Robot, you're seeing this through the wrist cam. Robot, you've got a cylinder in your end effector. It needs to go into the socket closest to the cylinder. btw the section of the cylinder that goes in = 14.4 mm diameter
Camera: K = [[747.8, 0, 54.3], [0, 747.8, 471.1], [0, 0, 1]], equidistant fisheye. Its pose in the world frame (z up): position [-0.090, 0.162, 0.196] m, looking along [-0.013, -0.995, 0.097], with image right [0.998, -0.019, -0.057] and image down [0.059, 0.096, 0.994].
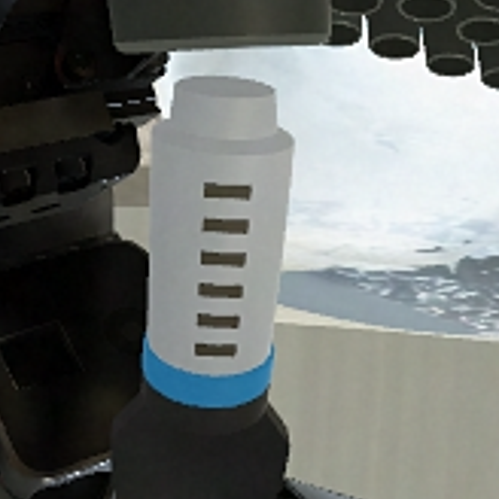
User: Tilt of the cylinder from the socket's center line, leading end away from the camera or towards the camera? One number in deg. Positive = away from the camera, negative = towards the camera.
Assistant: -7.5
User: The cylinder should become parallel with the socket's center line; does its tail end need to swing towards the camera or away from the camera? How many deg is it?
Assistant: towards, 7.5 deg
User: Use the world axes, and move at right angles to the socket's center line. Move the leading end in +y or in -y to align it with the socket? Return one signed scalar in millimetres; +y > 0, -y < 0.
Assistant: 0
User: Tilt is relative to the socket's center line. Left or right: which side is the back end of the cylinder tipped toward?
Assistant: Left
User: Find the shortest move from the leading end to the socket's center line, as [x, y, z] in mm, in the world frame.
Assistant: [0.2, 0.1, 0.0]
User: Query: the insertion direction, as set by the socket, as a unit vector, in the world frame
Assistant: [-0.18, 0.47, -0.86]
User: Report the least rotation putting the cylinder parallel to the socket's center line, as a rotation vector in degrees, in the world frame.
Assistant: [-8, 4, 4]
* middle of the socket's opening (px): (223, 44)
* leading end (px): (225, 86)
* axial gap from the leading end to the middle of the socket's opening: 4 mm
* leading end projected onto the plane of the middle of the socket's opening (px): (221, 44)
